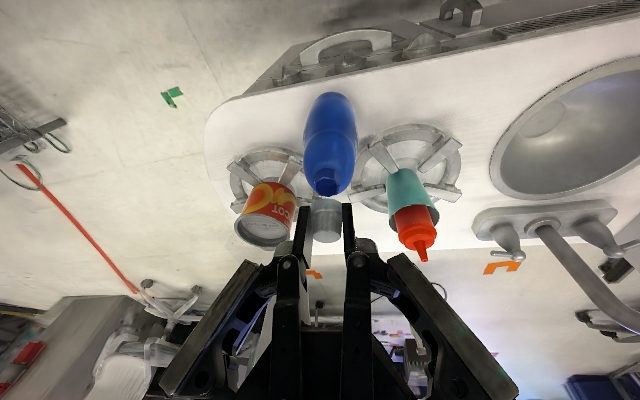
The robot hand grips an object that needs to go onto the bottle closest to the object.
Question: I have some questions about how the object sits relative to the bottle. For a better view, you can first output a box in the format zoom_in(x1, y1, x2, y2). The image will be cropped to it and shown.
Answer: zoom_in(290, 160, 390, 260)
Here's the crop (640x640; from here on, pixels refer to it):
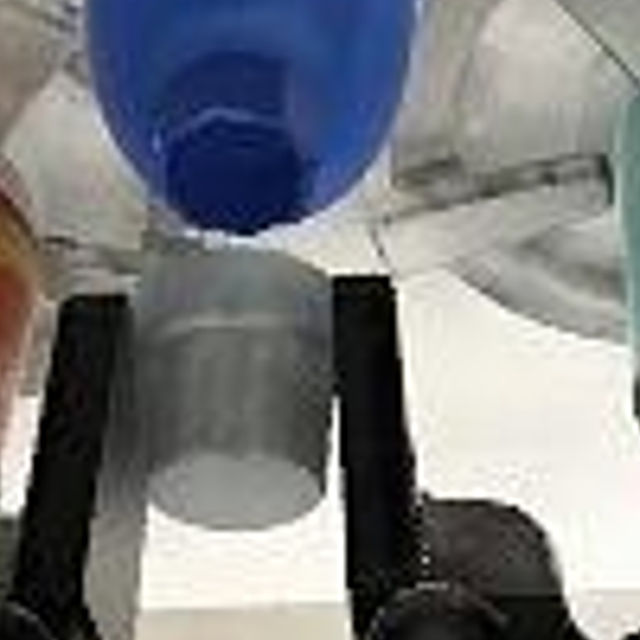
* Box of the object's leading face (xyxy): [129, 242, 347, 365]
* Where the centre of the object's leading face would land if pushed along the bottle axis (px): (243, 243)
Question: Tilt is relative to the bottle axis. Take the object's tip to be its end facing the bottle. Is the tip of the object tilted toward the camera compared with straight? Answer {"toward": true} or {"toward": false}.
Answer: {"toward": true}
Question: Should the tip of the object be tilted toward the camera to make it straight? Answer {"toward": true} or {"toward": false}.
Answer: {"toward": false}
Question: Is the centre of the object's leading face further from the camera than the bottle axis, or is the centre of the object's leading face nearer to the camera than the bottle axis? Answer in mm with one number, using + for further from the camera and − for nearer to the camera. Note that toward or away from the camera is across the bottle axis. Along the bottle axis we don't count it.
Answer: 10
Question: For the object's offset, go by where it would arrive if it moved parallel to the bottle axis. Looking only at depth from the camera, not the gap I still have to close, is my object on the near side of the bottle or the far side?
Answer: It's on the far side.
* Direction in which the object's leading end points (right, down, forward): [0.04, -0.80, 0.59]
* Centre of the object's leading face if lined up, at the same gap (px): (226, 238)
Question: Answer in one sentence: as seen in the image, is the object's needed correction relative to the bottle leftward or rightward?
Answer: Its needed correction is leftward.
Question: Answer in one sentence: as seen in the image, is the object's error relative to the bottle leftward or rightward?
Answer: Its error is rightward.
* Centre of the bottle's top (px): (232, 175)
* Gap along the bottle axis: 11 mm
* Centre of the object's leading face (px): (238, 308)
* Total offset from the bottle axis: 11 mm
